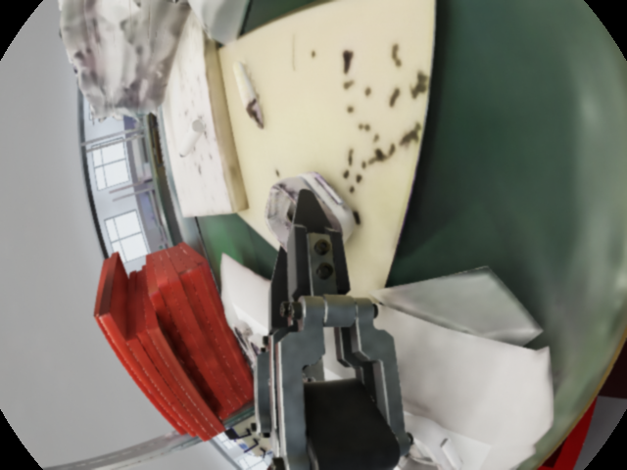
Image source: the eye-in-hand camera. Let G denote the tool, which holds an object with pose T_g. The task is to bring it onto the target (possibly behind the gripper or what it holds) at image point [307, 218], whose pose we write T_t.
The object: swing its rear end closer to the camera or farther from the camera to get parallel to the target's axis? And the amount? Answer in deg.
farther, 1 degree
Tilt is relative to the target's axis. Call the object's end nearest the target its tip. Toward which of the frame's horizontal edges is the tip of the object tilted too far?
Toward the top edge
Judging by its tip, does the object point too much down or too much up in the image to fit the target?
up
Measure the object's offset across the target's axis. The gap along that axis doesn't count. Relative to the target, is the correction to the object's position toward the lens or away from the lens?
Away from the lens
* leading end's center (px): (306, 221)
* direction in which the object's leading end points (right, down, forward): [0.71, -0.41, 0.58]
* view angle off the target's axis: 55 degrees
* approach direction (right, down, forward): [0.76, -0.30, 0.57]
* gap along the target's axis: 4.8 mm
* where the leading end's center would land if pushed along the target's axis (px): (312, 219)
